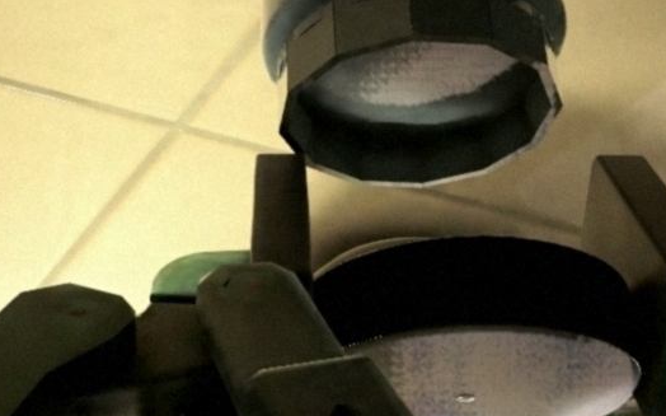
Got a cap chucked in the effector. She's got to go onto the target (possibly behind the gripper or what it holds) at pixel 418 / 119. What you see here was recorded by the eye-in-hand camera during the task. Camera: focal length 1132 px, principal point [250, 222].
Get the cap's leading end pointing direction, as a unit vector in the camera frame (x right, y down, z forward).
[0.02, -0.88, 0.47]
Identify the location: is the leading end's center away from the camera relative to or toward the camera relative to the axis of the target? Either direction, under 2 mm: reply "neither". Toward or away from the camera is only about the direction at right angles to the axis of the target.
Away
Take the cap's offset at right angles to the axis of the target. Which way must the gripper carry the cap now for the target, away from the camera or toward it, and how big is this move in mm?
Toward the camera, 11.4 mm.
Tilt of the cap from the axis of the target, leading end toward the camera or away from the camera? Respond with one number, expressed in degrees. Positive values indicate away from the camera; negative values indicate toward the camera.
1
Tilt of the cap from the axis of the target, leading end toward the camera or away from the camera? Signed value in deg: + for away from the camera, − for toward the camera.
1
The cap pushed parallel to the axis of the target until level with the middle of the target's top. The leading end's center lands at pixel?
[443, 159]
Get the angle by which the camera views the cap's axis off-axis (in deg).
66°
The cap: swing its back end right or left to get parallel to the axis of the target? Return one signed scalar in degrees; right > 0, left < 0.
1
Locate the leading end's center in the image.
[458, 309]
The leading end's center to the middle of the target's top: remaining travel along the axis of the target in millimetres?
23.7 mm
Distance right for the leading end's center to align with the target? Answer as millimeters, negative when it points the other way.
-2.8
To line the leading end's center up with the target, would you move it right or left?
Left
